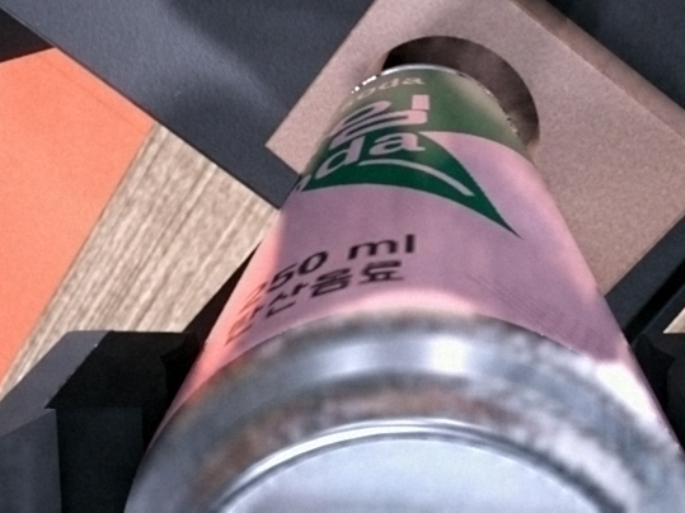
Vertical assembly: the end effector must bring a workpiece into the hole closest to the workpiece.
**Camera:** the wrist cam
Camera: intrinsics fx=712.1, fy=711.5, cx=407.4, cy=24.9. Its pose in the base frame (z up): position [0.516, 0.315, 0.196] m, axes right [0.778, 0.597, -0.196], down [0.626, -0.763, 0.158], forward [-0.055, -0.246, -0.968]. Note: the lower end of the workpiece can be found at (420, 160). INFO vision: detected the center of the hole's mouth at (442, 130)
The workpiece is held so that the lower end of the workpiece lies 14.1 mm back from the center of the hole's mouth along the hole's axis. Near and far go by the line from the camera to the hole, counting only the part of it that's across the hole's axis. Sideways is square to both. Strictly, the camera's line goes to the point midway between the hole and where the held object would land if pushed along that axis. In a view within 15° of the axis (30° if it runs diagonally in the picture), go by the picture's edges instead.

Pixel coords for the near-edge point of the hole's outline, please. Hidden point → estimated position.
(485, 46)
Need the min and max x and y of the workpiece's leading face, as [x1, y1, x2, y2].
[322, 63, 518, 254]
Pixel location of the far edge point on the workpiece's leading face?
(378, 245)
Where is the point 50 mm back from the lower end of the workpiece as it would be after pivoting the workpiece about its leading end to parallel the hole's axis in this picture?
(374, 247)
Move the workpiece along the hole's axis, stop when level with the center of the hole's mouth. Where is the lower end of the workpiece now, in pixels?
(429, 143)
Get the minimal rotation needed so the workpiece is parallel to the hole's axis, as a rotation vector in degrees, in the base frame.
[9, -6, 0]
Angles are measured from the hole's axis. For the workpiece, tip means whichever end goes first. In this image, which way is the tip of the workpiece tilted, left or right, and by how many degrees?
Left, 7.7 degrees
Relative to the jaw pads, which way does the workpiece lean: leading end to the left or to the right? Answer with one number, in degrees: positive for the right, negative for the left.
0.0
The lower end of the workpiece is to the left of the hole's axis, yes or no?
Yes
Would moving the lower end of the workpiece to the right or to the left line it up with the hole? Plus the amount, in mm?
Right, 1.5 mm
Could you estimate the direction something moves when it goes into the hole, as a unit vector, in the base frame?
[0.00, 0.00, -1.00]
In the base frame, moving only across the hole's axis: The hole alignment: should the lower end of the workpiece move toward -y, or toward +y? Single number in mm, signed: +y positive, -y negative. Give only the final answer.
5.4
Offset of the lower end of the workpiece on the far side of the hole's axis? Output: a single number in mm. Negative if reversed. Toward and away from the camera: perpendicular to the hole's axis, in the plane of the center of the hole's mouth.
5.2
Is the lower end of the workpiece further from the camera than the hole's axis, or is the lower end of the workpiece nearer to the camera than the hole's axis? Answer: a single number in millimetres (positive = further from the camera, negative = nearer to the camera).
5.2
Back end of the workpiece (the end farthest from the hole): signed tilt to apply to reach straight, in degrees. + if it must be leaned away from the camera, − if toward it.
7.3°
